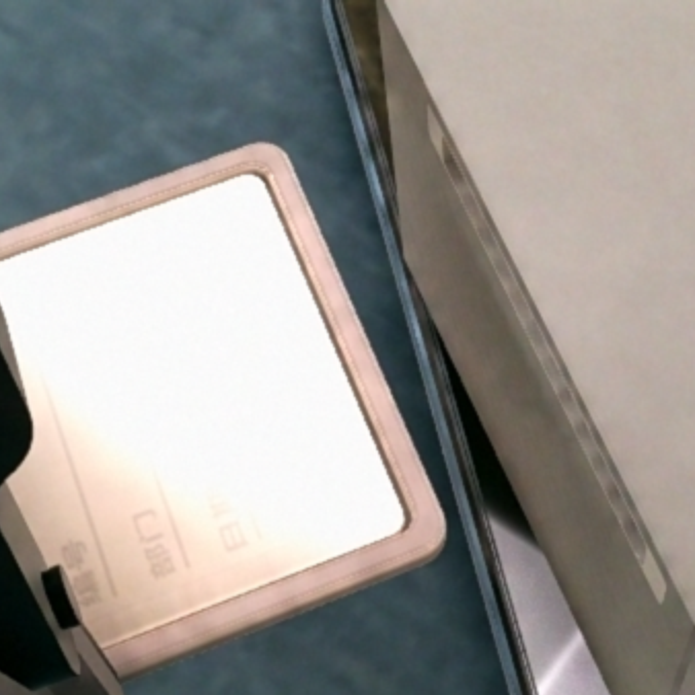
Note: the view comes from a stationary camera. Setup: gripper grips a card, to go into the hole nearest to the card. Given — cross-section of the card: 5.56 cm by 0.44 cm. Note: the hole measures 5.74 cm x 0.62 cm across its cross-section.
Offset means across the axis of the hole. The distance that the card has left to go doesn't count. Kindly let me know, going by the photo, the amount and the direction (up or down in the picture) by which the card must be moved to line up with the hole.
Down, 7.8 mm
